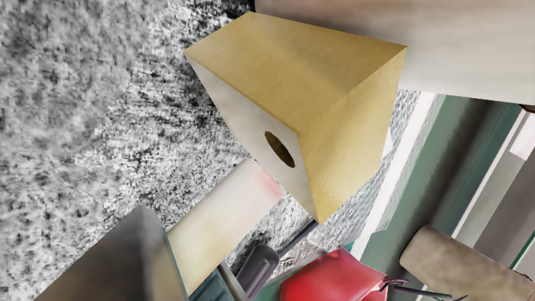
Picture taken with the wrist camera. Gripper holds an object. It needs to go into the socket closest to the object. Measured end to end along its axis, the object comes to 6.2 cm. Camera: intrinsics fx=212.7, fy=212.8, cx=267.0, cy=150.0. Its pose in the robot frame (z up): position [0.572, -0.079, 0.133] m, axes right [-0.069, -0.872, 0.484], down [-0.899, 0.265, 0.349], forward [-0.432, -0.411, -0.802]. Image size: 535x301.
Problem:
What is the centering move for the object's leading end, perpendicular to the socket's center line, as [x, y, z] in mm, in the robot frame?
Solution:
[-6.6, -2.9, -14.0]

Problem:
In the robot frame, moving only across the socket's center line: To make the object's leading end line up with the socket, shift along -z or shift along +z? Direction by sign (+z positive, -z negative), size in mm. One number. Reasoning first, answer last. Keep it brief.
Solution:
Move toward the bottom of the picture ≈ -3.0 mm, along [-0.72, -0.32, 0.62]
Move to the far side ≈ 15.5 mm, along [-0.57, -0.25, -0.79]
z: -3.0 × 0.62 + 15.5 × -0.79 = -14.1 mm
Final answer: -14.1

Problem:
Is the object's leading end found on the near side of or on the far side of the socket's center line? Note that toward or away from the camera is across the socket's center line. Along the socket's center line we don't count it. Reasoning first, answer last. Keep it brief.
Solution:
Leading end at (265, 174), socket at (279, 149)
Gap along the axis ≈ 10.4 mm
Pushed straight in, it lands at (298, 148)
Its miss has a component of 15.2 px to the near side
Scale that way ≈ 0.98 px/mm
Offset = 15.2 / 0.98 = 15.5 mm
Final answer: near side

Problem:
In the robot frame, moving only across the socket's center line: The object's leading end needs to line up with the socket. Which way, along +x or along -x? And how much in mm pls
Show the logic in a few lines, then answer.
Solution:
Move toward the bottom of the picture ≈ -3.0 mm, along [-0.72, -0.32, 0.62]
Move to the far side ≈ 15.5 mm, along [-0.57, -0.25, -0.79]
x: -3.0 × -0.72 + 15.5 × -0.57 = -6.7 mm
Final answer: 6.7 mm -x

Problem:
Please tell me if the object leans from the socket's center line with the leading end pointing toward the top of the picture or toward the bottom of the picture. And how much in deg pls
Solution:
6° up

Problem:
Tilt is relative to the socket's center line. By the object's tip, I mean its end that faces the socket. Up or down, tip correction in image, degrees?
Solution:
Down 6°

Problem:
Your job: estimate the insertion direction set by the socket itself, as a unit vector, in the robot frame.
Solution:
[0.40, -0.92, 0.00]
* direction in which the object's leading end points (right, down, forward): [0.70, -0.68, 0.23]
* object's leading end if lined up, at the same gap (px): (253, 169)
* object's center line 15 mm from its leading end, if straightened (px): (214, 216)
